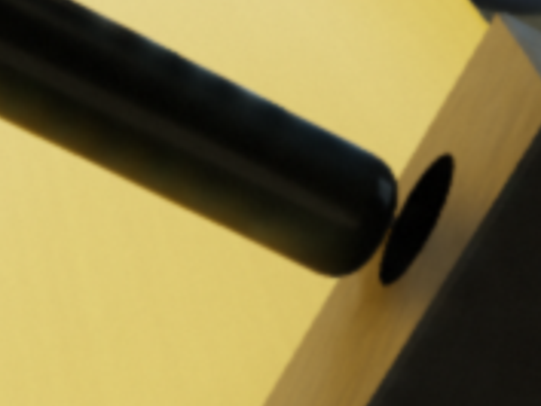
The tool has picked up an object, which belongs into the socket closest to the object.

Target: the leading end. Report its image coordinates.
x=379, y=231
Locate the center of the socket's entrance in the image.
x=415, y=219
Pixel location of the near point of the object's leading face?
x=393, y=238
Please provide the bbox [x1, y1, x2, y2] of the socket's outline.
[379, 153, 454, 285]
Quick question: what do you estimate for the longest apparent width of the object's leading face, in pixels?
121
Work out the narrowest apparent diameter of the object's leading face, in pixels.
30
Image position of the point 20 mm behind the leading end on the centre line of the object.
x=141, y=111
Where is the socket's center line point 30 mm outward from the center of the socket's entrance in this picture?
x=43, y=31
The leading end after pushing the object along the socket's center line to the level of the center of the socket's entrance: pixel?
x=395, y=239
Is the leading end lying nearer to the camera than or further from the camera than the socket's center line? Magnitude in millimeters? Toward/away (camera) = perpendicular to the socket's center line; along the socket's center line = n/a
3 mm further
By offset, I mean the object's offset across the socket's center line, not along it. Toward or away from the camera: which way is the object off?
Away from the camera
